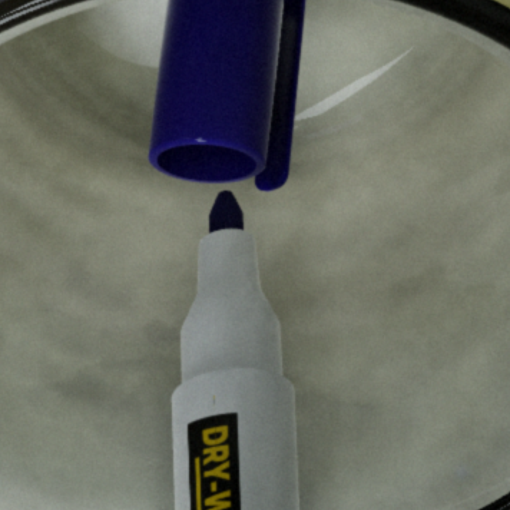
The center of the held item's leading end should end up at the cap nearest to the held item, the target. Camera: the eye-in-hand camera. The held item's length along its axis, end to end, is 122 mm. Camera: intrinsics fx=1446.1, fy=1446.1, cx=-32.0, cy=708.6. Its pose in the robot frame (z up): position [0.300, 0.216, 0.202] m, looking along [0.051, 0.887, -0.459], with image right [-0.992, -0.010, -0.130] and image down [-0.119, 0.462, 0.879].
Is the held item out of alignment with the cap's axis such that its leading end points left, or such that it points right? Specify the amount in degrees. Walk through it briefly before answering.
Leading end at (224, 191)
30 mm back along its center line: (232, 406)
If it were straight, that would be at (197, 422)
The difference has a component of 32.3 px right
At about 7.9 px/mm, that's 32.3 / 7.9 = 4.1 mm
Its rear end leans asin(4.1 / 30) = 8° that way, so its leading end points left
Answer: Left, 8°
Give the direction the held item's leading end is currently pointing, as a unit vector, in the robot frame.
[0.12, -0.26, -0.96]
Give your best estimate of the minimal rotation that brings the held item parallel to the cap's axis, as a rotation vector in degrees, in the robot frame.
[-14, 6, -3]
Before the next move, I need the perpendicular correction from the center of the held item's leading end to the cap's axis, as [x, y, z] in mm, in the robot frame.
[2.5, 4.6, -2.5]
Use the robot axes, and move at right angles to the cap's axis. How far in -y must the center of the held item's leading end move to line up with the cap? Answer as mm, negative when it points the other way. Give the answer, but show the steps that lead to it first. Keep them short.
Move right ≈ -2.9 mm, along [-1.00, -0.07, 0.03]
Move away from the camera ≈ 5.0 mm, along [-0.07, 0.87, -0.49]
y: -2.9 × -0.07 + 5.0 × 0.87 = 4.6 mm
Answer: -4.6
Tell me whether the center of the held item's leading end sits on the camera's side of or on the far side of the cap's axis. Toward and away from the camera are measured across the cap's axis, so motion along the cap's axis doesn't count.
Camera's side
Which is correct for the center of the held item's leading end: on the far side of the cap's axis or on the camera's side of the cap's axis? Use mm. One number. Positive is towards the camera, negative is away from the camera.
5.0
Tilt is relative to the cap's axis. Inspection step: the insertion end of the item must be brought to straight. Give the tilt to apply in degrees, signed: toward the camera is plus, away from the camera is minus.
13°
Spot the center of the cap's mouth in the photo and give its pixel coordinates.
(206, 163)
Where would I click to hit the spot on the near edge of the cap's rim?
(208, 144)
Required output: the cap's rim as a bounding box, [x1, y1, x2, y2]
[156, 144, 256, 180]
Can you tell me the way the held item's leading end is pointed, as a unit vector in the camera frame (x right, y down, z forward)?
[0.01, -0.98, 0.22]
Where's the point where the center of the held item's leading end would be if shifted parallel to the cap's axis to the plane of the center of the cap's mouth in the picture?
(229, 150)
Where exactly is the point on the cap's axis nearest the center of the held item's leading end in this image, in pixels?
(201, 202)
